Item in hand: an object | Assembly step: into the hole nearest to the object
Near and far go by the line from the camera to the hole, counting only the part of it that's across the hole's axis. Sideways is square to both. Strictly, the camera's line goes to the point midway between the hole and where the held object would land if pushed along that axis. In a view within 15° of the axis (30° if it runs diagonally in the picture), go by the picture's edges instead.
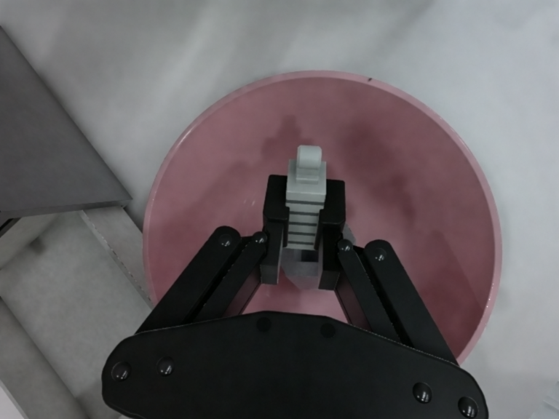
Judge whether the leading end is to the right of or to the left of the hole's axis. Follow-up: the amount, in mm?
Left, 1.4 mm
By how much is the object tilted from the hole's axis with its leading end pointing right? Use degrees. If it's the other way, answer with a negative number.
-17
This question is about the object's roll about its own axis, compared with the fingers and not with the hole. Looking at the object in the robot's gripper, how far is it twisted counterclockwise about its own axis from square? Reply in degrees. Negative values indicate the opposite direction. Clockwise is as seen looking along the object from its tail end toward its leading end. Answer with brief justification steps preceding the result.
Across its leading end, its midline runs from [285, 225] to [317, 227]
Square in the fingers, that would run from [285, 225] to [317, 228]
So it's rolled about 1° counterclockwise
So: 1
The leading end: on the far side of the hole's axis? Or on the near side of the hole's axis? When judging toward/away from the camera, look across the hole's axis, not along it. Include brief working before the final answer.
Leading end at [301, 226], hole at [310, 237]
Gap along the axis ≈ 27.6 mm
Pushed straight in, it lands at [309, 243]
Its miss has a component of 5.3 px to the near side
Scale that way ≈ 2.22 px/mm
Offset = 5.3 / 2.22 = 2.4 mm
So: Near side
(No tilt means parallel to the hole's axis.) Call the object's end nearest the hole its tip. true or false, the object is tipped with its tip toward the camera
true
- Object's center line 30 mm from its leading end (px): [307, 171]
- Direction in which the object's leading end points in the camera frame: [-0.02, 0.61, 0.80]
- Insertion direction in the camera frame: [0.18, 0.31, 0.93]
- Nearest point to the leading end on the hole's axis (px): [302, 219]
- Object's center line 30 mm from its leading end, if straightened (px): [288, 199]
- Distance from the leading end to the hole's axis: 2.8 mm
